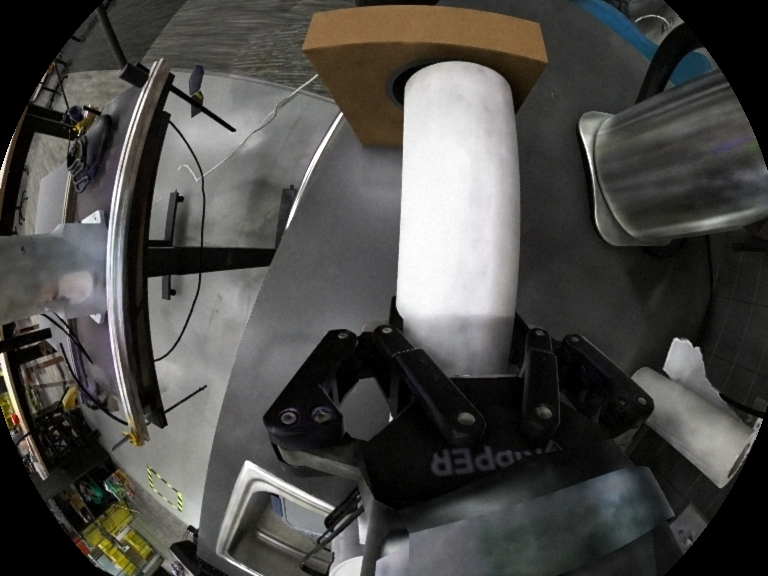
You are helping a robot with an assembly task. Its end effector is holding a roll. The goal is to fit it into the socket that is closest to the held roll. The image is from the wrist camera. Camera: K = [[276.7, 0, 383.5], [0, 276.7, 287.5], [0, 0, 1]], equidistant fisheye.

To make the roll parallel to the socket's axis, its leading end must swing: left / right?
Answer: right
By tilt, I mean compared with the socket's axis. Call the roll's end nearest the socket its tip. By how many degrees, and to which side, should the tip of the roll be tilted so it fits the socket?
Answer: 3° to the right
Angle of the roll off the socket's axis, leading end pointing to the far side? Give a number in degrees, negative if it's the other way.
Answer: 1
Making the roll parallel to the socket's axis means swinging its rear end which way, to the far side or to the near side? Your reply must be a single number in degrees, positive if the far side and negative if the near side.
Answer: 1
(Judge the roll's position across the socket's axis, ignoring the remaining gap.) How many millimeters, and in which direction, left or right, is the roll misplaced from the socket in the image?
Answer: 8.4 mm, right
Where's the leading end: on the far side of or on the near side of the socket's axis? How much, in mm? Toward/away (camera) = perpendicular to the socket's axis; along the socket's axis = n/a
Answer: near side, 13.6 mm
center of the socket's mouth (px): (444, 94)
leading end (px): (457, 93)
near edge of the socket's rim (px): (443, 62)
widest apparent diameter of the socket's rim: 106 px
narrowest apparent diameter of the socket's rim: 55 px
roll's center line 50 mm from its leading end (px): (460, 166)
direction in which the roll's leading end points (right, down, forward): [0.04, -0.99, -0.09]
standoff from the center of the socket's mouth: 7.4 mm
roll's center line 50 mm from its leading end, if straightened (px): (455, 166)
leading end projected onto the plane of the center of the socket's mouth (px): (458, 84)
